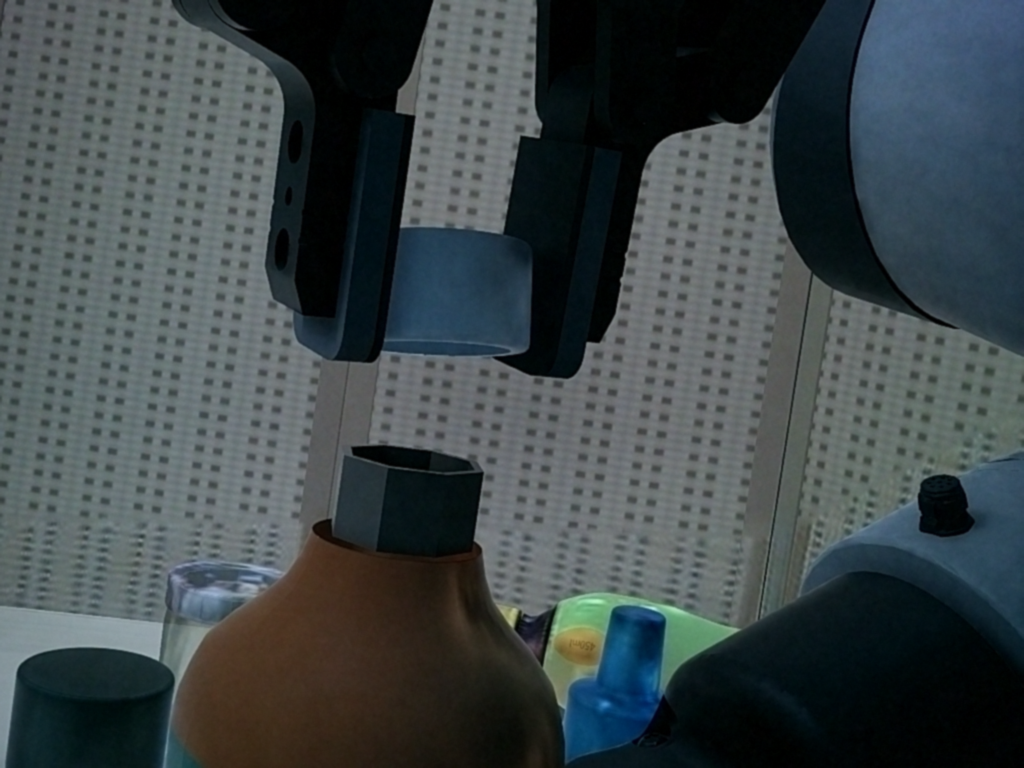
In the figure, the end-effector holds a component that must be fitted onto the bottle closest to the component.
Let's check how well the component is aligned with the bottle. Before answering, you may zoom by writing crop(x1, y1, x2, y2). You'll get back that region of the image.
crop(180, 110, 580, 510)
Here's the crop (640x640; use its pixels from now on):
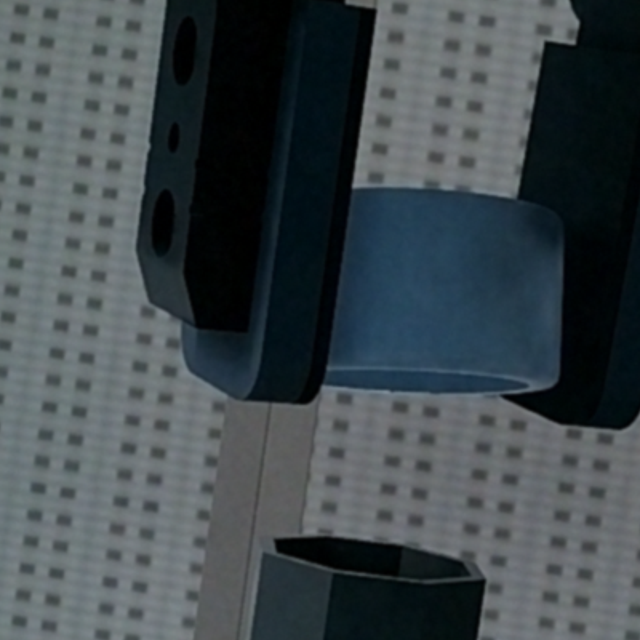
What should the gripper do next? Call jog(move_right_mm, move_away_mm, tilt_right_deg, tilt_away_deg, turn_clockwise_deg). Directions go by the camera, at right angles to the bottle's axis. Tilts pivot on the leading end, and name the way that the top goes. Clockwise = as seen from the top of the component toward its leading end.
jog(-1.4, 3.2, 6, -11, 0)
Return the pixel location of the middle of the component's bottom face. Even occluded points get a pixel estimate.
(411, 381)
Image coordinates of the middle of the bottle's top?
(371, 556)
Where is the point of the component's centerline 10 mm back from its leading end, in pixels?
(414, 282)
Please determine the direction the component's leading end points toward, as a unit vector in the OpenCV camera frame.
[-0.03, 1.00, -0.07]
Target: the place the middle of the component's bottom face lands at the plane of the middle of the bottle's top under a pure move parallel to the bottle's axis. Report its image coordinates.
(384, 564)
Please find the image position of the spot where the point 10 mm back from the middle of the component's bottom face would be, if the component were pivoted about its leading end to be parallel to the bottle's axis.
(425, 282)
